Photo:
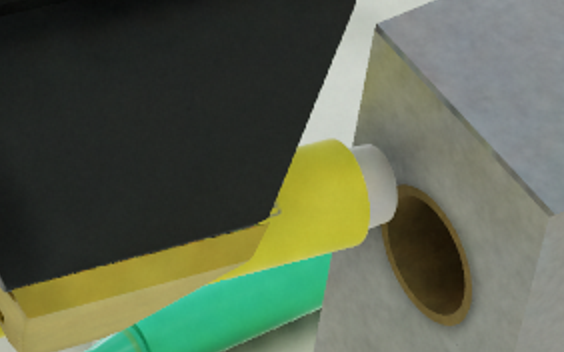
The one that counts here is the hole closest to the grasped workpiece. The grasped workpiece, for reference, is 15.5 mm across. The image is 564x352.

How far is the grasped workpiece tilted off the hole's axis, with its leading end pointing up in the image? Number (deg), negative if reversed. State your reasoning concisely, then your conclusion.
Leading end at [379, 182]
10 mm back along its center line: [316, 198]
If it were straight, that would be at [321, 207]
The difference has a component of 10.1 px up in the image
At about 7.17 px/mm, that's 10.1 / 7.17 = 1.4 mm
Its rear end leans asin(1.4 / 10) = 8° that way, so its leading end points down in the image
Answer: -8
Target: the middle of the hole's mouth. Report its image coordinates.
[425, 255]
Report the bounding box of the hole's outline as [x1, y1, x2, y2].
[387, 195, 464, 315]
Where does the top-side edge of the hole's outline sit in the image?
[399, 196]
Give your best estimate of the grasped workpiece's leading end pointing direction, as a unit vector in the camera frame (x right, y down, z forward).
[0.89, -0.24, 0.38]
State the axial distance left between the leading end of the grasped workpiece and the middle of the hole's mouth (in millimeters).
2.1 mm
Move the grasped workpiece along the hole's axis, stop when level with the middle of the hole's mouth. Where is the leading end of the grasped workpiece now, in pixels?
[391, 177]
